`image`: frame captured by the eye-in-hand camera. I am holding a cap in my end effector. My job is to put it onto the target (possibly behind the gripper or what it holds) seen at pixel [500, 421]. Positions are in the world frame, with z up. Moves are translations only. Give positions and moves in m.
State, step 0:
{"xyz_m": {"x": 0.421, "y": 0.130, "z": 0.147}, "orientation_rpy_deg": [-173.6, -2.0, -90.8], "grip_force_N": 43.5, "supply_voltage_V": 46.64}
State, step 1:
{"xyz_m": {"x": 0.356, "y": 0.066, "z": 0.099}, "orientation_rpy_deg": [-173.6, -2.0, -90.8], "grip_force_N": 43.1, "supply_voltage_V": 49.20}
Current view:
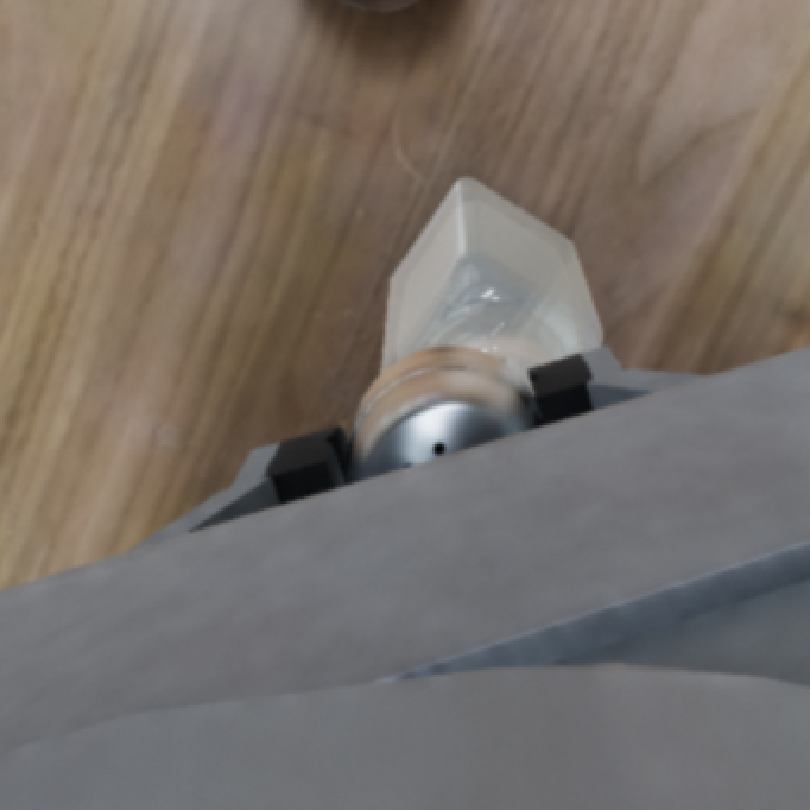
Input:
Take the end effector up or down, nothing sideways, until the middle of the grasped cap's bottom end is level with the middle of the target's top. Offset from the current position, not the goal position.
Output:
{"x": 0.000, "y": 0.000, "z": -0.005}
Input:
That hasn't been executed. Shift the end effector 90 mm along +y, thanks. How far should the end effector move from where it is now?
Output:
{"x": 0.000, "y": 0.090, "z": 0.000}
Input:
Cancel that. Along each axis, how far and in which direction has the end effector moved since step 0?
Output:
{"x": -0.065, "y": -0.064, "z": -0.048}
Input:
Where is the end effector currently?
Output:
{"x": 0.356, "y": 0.066, "z": 0.099}
